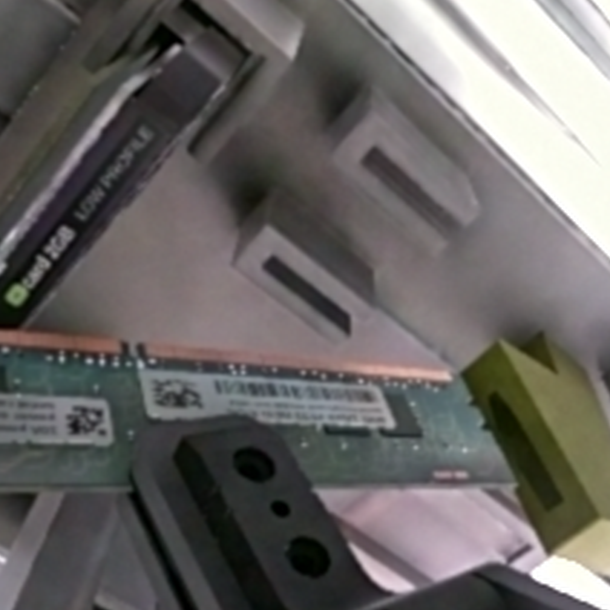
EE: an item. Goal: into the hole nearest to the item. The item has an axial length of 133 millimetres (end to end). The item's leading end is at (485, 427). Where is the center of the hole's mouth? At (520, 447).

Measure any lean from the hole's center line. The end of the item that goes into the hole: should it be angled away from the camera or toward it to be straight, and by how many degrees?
Away from the camera, 9°

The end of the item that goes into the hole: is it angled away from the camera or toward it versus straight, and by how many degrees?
Toward the camera, 9°
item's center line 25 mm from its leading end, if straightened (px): (411, 392)
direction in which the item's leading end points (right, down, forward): [0.83, 0.07, 0.55]
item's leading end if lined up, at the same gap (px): (483, 429)
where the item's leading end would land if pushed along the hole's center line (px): (523, 445)
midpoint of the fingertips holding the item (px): (202, 483)

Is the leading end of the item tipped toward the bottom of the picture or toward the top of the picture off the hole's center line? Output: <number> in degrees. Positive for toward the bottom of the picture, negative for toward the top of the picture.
-17
